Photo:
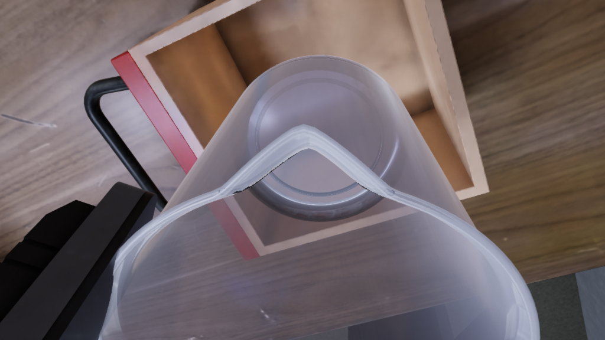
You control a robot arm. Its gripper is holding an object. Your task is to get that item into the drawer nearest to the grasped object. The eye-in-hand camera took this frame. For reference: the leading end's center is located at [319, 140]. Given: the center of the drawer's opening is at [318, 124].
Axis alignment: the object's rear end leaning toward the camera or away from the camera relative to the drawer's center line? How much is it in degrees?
Toward, 3°
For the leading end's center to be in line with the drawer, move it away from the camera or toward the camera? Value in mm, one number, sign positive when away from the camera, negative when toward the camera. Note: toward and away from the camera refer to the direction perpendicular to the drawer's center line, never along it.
-1.4
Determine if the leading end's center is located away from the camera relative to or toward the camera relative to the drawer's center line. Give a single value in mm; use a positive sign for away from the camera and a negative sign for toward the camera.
1.4
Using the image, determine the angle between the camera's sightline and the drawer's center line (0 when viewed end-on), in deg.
25°
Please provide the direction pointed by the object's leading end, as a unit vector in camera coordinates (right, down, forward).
[0.05, -0.48, 0.88]
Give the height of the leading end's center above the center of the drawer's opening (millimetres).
11.1 mm
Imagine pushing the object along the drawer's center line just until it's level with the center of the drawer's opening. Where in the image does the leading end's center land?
[320, 128]
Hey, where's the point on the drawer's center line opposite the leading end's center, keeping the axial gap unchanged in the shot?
[317, 137]
